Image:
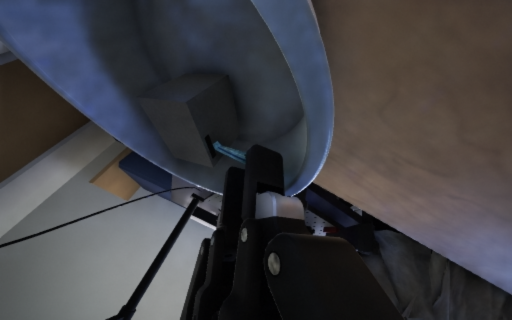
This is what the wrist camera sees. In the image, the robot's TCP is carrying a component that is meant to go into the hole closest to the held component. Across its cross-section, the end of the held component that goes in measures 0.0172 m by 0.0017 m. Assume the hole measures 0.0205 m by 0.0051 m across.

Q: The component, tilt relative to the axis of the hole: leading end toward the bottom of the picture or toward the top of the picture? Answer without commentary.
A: Up

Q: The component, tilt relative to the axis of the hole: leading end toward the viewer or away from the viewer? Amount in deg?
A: Toward, 0.6°

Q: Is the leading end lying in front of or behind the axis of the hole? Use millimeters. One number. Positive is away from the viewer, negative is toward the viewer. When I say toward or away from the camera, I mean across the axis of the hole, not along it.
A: -1

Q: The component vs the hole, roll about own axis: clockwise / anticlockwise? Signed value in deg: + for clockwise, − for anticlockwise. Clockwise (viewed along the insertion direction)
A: +4.1

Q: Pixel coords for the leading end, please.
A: [213, 144]

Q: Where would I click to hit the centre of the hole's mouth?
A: [210, 147]

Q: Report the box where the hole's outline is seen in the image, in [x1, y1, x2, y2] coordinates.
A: [204, 133, 216, 159]

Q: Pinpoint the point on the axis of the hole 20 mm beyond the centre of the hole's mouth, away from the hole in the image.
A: [234, 152]

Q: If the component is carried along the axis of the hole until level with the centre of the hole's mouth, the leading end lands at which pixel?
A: [210, 144]
